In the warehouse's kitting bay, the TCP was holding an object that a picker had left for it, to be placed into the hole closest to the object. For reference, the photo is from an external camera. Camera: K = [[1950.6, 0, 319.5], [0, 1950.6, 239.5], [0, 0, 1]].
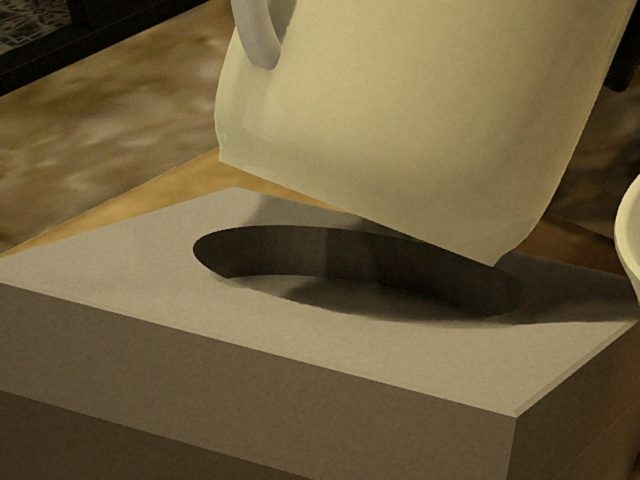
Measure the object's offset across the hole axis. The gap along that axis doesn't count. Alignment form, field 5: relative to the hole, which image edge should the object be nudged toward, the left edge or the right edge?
Right edge
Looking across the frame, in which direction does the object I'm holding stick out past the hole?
To the left.
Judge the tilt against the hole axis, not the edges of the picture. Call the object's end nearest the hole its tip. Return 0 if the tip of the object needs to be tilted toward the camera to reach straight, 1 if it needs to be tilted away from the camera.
1
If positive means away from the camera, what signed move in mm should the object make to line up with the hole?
+10 mm
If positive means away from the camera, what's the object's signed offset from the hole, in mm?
-10 mm
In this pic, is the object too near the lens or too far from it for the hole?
Too near
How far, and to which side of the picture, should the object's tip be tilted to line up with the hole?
13° to the right
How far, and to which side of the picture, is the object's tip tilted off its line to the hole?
13° to the left
